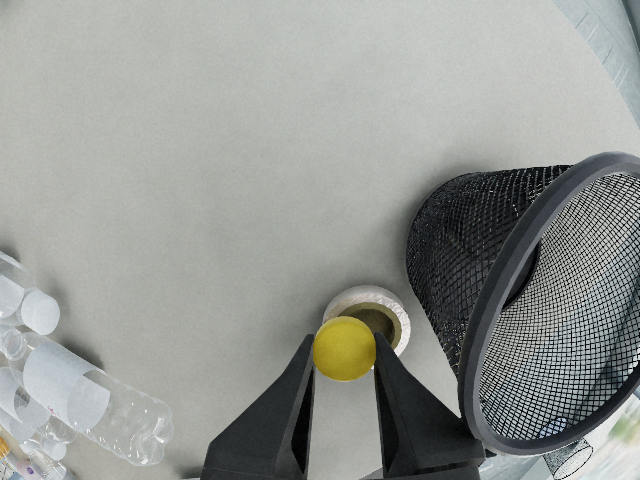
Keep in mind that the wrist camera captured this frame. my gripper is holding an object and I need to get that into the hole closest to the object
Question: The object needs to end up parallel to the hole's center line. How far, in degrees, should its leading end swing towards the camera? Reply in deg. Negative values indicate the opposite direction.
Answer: 15
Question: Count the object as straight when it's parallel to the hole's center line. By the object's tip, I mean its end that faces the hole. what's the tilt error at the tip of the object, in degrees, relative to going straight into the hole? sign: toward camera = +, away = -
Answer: -15°
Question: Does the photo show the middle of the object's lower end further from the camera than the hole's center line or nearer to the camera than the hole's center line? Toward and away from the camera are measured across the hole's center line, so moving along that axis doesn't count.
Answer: Nearer
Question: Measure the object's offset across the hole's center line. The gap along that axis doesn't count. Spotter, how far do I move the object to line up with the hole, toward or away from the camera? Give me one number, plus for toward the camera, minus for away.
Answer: -3 mm
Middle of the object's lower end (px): [344, 345]
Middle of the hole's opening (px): [366, 334]
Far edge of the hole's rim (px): [367, 358]
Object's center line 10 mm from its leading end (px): [344, 351]
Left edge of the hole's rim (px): [337, 336]
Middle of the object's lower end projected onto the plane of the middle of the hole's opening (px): [344, 331]
